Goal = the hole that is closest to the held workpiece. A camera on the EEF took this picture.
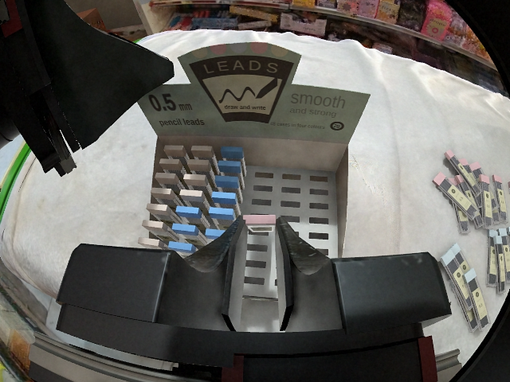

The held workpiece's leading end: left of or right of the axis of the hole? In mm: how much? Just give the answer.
Right, 4 mm
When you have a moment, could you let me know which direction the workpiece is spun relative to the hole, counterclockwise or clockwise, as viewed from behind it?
Counterclockwise
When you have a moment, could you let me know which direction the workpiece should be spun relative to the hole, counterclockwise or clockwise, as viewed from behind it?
Clockwise
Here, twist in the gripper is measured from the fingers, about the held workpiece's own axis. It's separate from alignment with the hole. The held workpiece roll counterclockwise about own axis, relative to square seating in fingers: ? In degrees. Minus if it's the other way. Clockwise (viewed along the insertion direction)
1
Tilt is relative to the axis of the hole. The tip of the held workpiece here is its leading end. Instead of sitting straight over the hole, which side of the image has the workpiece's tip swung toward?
Right
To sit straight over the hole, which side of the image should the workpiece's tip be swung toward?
Left
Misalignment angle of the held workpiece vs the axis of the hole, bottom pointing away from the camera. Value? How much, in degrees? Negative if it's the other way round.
13
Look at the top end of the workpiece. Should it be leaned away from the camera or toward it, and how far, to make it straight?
Away from the camera, 13 degrees
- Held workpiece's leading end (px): (263, 228)
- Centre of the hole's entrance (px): (258, 232)
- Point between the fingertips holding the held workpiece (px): (260, 215)
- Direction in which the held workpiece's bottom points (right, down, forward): [0.06, 0.22, 0.97]
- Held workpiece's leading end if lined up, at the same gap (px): (258, 229)
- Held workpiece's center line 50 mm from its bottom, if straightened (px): (261, 205)
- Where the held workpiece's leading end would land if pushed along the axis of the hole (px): (263, 231)
